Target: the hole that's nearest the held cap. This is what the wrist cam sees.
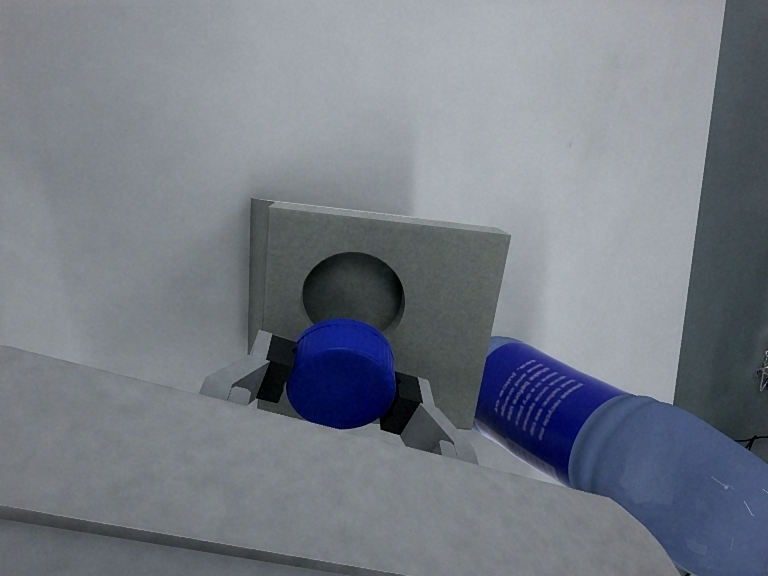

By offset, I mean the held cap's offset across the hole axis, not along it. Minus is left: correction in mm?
4.3 mm
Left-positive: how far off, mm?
4.3 mm
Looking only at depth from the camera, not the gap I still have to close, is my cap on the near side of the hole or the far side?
It's on the far side.
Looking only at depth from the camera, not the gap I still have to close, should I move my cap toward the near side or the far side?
Toward the near side.
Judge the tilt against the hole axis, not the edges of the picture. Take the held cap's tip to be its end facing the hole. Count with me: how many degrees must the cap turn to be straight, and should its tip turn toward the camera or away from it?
13 degrees, away from the camera.
